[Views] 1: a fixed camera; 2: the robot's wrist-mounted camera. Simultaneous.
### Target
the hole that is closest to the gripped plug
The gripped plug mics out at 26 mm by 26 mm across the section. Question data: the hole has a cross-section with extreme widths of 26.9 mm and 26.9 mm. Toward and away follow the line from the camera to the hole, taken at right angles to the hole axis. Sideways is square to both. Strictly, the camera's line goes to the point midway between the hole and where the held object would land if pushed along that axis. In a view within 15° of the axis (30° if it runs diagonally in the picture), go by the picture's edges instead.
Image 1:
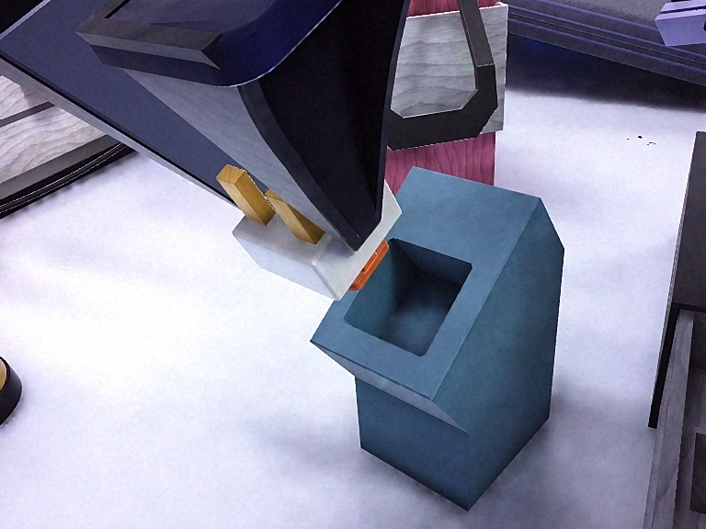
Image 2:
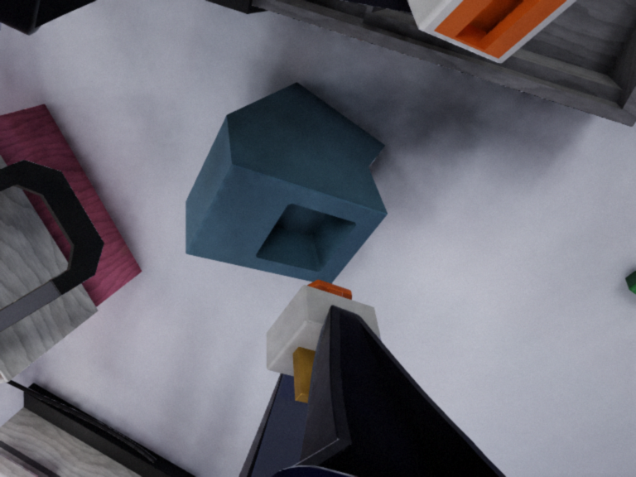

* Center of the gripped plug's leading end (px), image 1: (341, 257)
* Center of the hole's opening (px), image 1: (406, 293)
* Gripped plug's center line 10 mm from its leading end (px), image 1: (324, 231)
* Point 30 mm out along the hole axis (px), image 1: (353, 235)
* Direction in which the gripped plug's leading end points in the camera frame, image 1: [0.38, 0.56, 0.74]
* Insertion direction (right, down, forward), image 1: [0.45, 0.46, 0.76]
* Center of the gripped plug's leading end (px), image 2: (318, 304)
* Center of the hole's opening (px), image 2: (305, 240)
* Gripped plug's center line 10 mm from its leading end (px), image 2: (320, 328)
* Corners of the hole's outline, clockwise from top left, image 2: (289, 202), (357, 223), (319, 272), (254, 257)
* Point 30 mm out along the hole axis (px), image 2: (321, 309)
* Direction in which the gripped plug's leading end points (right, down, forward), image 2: [-0.08, -0.67, 0.74]
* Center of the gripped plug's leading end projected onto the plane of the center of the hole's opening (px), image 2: (306, 253)
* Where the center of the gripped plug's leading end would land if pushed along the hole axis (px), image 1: (381, 298)

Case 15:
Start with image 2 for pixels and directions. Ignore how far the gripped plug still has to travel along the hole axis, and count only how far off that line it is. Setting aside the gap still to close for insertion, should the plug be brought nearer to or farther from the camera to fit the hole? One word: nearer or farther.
nearer

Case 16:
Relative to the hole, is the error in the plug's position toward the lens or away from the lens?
Away from the lens

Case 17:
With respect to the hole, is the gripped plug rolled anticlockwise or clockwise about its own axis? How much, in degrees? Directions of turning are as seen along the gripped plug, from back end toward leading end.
0.4 degrees clockwise

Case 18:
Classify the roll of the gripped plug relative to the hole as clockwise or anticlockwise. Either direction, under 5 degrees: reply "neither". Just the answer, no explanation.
neither

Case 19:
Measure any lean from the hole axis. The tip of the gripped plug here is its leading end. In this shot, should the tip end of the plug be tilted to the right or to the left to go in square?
It should be tilted to the left.

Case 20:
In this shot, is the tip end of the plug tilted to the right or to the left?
It's tilted to the right.

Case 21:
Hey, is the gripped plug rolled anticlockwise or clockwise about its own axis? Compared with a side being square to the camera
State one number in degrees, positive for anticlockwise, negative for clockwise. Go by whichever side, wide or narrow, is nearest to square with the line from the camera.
-33.4

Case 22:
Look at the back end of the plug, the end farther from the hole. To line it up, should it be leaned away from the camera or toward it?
Away

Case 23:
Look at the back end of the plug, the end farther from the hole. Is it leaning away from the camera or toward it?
Toward it

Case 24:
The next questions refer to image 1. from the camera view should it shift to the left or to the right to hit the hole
to the right

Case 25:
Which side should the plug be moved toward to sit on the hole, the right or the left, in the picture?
right

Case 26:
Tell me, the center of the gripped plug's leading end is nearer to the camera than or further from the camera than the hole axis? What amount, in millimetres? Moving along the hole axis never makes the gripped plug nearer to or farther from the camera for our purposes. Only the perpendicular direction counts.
4.1 mm further

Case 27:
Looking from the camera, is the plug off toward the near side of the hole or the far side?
Far side
